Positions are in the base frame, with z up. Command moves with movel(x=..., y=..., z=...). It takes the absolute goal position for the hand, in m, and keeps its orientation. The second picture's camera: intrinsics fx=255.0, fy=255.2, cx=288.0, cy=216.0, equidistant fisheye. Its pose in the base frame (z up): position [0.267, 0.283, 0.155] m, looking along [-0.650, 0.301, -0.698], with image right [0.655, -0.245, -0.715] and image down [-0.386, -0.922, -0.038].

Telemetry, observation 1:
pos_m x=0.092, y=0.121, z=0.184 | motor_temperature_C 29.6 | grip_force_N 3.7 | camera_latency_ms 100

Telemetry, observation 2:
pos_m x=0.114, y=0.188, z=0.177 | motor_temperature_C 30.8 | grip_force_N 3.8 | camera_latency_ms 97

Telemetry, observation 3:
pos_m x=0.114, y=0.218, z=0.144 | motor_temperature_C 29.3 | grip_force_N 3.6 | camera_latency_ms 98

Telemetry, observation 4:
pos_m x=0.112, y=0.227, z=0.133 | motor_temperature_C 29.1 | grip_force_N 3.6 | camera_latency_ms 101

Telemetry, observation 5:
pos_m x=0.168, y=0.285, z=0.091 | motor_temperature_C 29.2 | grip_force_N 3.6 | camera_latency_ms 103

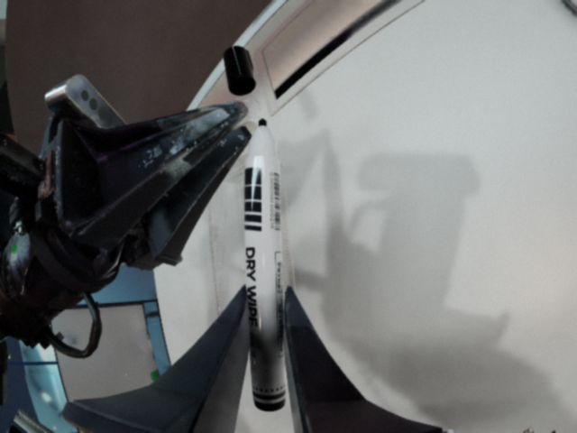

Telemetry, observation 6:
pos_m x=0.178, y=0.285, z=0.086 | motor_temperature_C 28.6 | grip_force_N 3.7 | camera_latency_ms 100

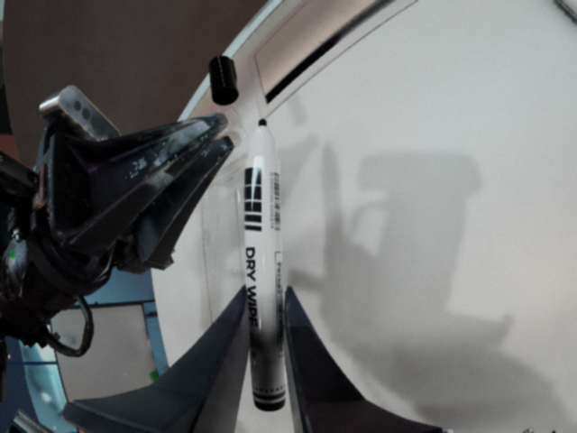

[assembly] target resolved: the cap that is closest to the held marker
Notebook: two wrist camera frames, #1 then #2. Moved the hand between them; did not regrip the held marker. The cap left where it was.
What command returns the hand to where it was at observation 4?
movel(x=0.112, y=0.227, z=0.133)
